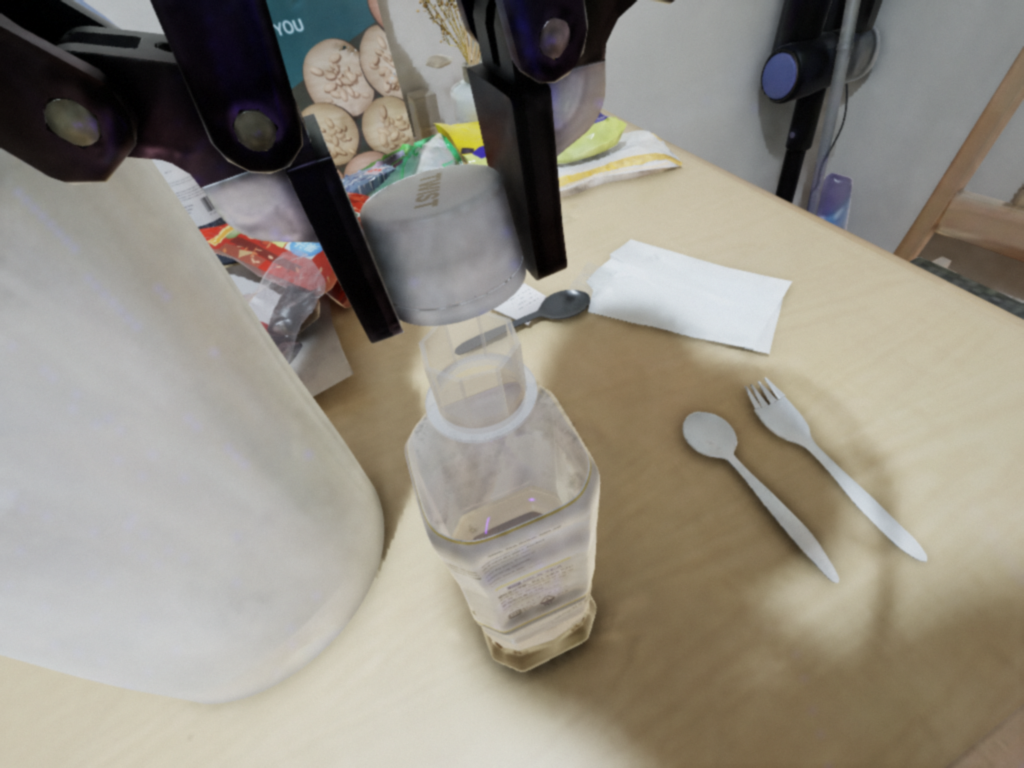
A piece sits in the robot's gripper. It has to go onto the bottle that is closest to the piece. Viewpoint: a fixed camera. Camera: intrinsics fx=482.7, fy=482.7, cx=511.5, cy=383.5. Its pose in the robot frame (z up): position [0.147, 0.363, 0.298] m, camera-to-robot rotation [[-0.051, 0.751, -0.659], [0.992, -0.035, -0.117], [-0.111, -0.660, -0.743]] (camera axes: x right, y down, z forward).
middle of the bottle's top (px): (468, 342)
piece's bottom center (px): (457, 284)
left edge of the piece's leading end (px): (389, 304)
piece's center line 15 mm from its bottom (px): (437, 222)
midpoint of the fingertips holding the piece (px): (459, 284)
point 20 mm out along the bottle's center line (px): (453, 278)
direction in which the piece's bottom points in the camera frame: [0.20, 0.73, 0.65]
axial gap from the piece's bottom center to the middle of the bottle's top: 18.2 mm
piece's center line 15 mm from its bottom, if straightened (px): (443, 225)
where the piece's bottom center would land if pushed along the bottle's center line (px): (471, 341)
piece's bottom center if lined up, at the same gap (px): (454, 285)
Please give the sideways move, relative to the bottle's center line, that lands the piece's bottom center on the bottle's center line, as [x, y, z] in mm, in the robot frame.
[0.3, -0.6, 0.0]
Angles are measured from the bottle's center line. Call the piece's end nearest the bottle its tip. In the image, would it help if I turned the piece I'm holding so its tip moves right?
No
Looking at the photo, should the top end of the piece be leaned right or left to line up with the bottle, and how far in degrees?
Right, 4°
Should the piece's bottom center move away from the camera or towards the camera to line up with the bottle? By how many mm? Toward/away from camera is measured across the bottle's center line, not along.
0.1 mm towards
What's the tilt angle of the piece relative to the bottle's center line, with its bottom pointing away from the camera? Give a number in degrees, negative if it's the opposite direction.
-8
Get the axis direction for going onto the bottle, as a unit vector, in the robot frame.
[0.00, 0.00, -1.00]
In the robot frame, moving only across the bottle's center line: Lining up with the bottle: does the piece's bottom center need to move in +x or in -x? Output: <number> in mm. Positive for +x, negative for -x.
0.3
